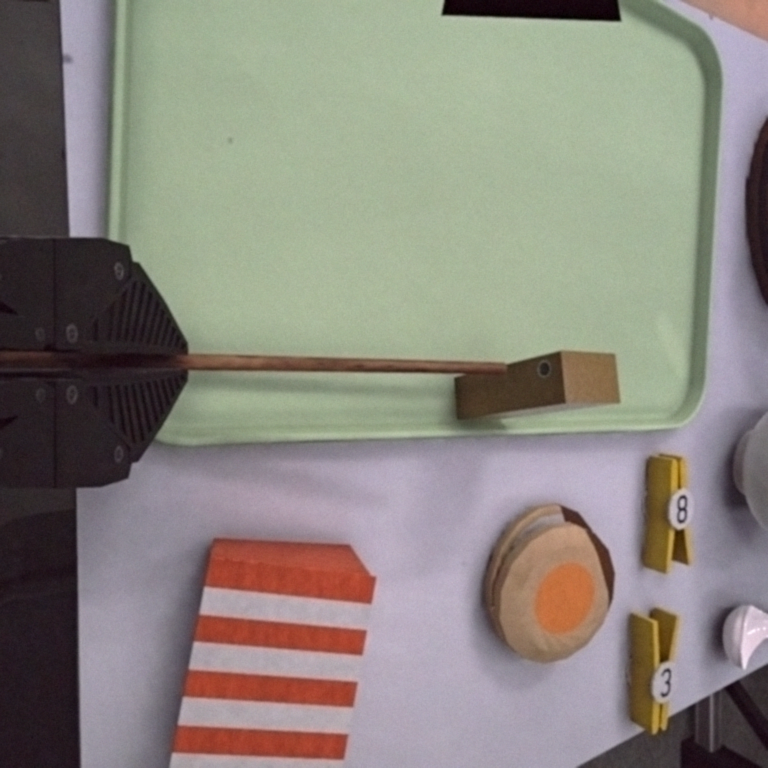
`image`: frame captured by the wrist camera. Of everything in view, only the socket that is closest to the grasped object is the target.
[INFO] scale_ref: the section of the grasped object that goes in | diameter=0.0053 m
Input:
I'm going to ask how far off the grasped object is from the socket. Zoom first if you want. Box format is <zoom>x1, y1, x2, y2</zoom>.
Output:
<zoom>430, 300, 570, 440</zoom>
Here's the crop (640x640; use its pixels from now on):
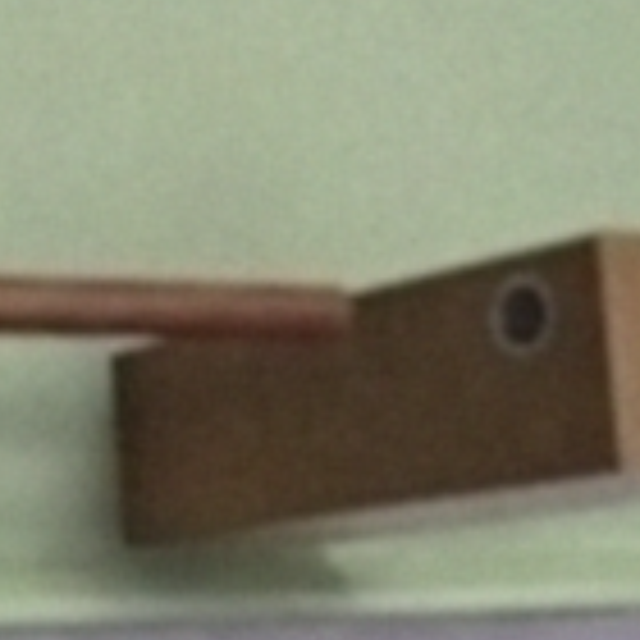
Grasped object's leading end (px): x=341, y=312
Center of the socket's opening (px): x=522, y=315
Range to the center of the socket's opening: 25.6 cm
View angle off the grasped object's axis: 60.6 degrees
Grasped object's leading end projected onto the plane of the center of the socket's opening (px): x=458, y=316
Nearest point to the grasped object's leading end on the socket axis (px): x=404, y=310
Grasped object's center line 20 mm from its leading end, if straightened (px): x=171, y=305
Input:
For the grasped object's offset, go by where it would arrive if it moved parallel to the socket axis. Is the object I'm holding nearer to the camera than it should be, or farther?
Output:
It's farther than it should be.
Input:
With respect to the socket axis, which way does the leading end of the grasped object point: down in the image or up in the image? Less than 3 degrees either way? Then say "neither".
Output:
neither
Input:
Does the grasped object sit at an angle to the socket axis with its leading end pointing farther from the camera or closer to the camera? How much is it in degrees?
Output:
12.9 degrees closer
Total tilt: 12.9 degrees
